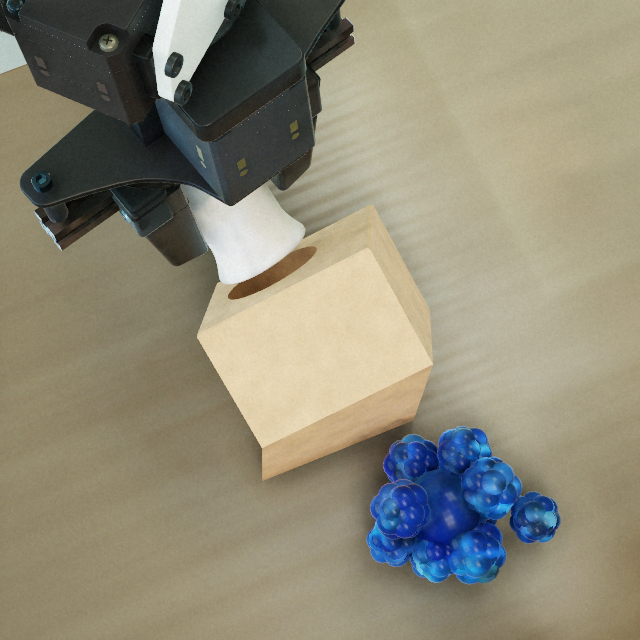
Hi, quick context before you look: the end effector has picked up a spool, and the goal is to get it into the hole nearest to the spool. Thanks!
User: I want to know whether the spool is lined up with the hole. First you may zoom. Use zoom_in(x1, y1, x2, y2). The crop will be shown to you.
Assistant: zoom_in(180, 180, 340, 340)
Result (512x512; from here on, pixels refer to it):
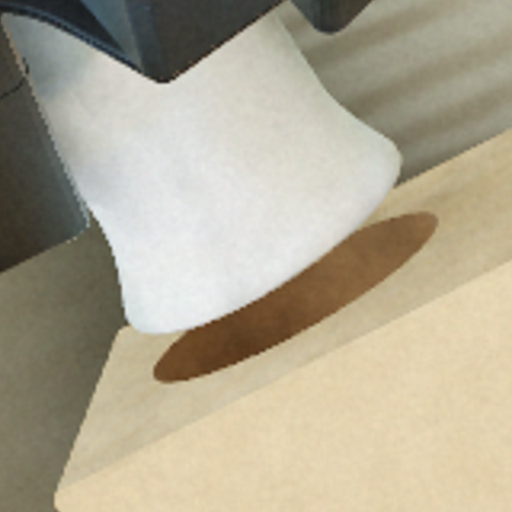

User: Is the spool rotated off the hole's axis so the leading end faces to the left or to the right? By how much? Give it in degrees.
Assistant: 3° right

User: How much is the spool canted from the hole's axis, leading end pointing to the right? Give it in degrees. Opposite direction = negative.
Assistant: 3

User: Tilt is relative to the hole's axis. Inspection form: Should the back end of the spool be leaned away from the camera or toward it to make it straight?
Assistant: The back end should be leaned 5° away from the camera.

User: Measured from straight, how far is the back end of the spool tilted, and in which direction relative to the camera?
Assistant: 5°, toward the camera

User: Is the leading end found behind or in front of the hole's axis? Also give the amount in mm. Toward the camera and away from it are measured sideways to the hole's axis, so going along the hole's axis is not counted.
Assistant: 2.0 mm behind
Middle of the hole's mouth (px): [295, 296]
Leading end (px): [267, 241]
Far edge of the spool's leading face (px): [245, 204]
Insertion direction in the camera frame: [0.48, 0.85, 0.24]
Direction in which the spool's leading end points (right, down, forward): [0.51, 0.79, 0.33]

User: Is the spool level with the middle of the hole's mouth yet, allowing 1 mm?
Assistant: No
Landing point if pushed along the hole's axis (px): [295, 291]
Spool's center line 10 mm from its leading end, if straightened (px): [214, 148]
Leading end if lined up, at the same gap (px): [266, 246]
